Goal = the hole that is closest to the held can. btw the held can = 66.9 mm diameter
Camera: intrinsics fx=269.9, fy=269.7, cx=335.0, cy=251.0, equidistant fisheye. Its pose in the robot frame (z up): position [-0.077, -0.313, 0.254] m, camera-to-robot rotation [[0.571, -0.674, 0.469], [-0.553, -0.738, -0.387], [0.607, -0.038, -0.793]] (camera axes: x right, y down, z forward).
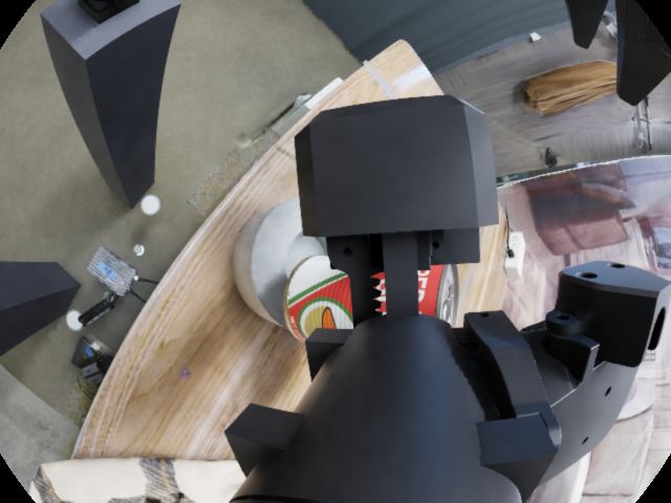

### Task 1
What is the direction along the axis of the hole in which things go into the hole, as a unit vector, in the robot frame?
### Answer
[0.00, 0.00, -1.00]

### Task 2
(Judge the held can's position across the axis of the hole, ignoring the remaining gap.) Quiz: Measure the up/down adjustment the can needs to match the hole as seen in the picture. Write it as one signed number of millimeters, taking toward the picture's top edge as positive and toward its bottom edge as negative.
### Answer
+29.0 mm

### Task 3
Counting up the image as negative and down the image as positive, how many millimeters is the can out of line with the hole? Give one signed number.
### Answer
+29.0 mm

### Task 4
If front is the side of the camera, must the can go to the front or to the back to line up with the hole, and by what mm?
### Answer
To the back, 21.4 mm.

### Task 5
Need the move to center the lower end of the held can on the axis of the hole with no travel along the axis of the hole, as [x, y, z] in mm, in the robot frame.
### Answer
[35.9, 2.2, 0.0]

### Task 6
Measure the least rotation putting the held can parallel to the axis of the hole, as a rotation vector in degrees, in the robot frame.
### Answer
[-15, -12, 0]

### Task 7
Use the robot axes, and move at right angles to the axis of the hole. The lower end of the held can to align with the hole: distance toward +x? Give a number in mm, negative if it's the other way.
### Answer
+35.9

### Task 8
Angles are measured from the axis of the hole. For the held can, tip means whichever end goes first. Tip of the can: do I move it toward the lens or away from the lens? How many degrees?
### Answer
Away from the lens, 18.9°

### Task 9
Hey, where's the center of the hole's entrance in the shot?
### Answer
(319, 264)

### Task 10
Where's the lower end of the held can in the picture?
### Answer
(314, 298)

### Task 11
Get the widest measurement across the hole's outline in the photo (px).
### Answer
75

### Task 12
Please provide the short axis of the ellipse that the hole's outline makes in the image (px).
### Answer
62

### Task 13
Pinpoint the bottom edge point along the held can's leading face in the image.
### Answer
(310, 341)

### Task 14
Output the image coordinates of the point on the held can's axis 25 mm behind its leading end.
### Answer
(341, 302)

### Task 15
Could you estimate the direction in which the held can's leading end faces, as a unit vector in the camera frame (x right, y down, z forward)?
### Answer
[-0.83, -0.01, 0.56]

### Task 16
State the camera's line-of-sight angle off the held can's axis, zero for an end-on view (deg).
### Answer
52.4

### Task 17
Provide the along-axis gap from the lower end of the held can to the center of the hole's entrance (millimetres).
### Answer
29.0

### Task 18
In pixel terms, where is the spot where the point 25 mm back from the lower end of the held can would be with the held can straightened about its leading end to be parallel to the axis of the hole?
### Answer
(333, 302)

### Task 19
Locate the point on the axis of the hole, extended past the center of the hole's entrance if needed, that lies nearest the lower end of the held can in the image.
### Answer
(339, 264)

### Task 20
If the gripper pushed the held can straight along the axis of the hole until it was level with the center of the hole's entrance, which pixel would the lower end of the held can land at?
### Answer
(295, 295)
